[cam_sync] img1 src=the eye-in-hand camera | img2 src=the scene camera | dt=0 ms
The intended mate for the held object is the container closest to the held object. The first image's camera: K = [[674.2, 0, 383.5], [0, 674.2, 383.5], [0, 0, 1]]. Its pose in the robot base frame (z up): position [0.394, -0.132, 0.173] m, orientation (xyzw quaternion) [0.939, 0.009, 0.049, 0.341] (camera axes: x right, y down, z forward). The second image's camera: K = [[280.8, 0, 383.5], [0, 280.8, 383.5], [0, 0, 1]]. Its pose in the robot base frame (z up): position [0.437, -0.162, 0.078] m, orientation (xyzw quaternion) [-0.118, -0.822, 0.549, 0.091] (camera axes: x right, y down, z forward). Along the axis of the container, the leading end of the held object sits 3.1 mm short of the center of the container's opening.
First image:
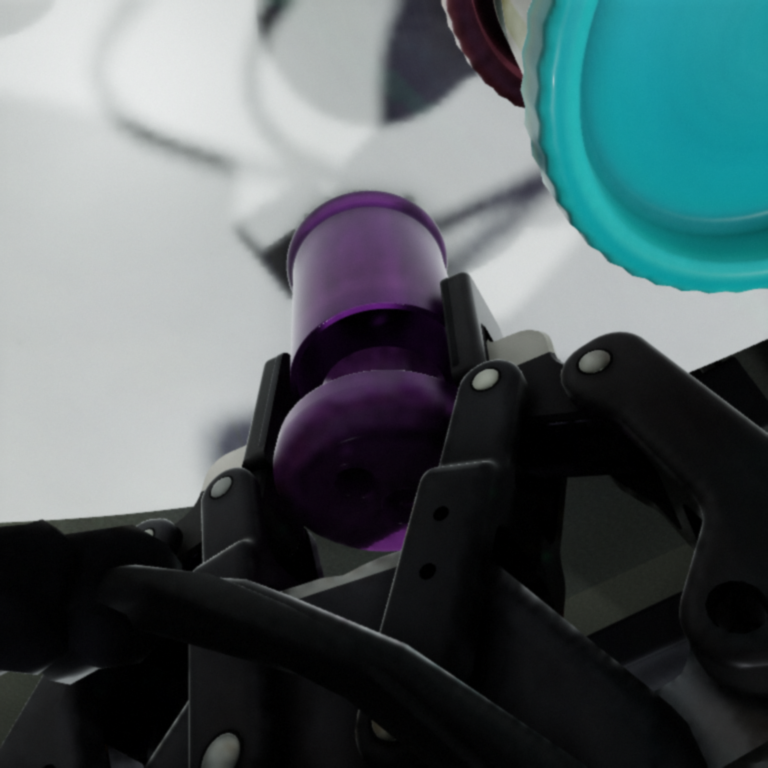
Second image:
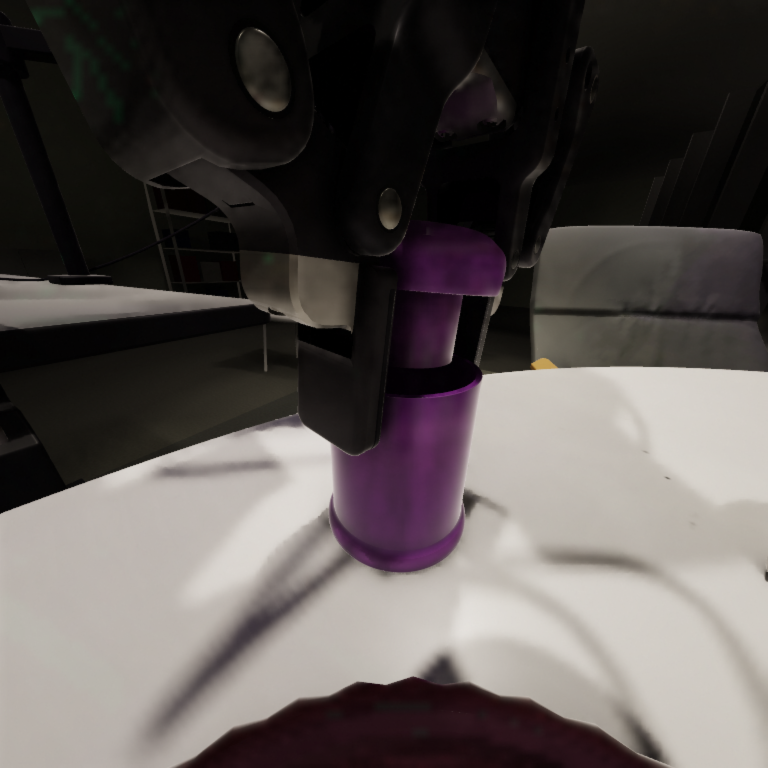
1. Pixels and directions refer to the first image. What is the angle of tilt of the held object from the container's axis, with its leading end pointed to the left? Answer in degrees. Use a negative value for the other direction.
-4

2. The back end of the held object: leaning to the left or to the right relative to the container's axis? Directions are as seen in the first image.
left

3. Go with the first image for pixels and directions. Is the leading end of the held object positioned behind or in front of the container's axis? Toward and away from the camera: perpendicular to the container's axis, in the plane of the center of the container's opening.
behind

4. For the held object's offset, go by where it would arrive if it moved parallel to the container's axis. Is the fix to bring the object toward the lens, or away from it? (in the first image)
Toward the lens, 2.3 mm.
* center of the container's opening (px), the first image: (382, 380)
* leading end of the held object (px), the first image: (384, 396)
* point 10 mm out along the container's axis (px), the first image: (386, 409)
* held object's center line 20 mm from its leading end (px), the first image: (386, 460)
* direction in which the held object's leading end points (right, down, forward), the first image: [-0.02, -0.65, 0.76]
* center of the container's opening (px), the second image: (403, 365)
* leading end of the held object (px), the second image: (399, 352)
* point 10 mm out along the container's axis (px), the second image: (404, 329)
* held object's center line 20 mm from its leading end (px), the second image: (407, 277)
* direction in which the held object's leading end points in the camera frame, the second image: [-0.08, 0.93, 0.35]
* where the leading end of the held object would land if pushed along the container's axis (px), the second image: (399, 363)
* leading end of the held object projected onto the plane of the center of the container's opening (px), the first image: (383, 387)

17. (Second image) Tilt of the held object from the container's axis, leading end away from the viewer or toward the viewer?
toward

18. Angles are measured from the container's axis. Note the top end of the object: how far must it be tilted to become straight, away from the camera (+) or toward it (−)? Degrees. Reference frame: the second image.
-2°

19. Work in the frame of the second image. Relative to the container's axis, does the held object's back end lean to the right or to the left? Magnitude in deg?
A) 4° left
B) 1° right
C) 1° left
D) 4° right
D

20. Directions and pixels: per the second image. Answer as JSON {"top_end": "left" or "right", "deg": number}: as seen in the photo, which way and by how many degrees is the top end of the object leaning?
{"top_end": "right", "deg": 4}
